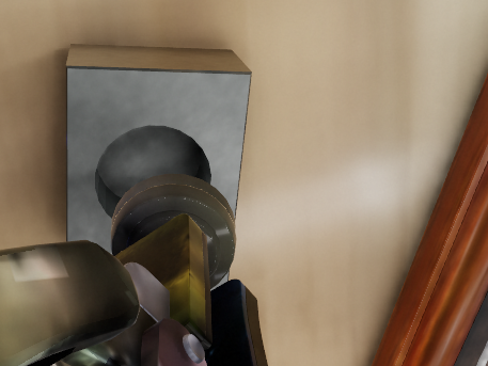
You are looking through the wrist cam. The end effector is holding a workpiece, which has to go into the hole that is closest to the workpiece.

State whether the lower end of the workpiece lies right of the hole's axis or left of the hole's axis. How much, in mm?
right, 3 mm
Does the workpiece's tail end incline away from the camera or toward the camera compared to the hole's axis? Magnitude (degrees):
away, 2°
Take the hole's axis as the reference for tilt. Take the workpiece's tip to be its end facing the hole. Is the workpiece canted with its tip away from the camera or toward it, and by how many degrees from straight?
Tip toward the camera, 2°
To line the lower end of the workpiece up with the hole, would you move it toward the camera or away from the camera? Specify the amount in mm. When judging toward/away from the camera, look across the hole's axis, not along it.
toward, 4 mm
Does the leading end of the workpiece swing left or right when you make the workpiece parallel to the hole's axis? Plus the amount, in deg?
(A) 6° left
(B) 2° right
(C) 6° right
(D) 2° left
A
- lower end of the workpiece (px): (173, 229)
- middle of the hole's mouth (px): (153, 181)
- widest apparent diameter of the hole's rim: 117 px
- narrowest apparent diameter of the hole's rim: 108 px
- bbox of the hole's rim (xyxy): [94, 125, 211, 233]
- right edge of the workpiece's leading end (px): (235, 220)
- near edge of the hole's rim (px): (141, 126)
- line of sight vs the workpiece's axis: 30°
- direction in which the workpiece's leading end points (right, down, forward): [0.03, -0.47, 0.88]
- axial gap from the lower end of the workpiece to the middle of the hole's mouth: 23 mm
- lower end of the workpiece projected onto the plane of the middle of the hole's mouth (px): (165, 193)
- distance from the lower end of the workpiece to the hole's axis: 5 mm
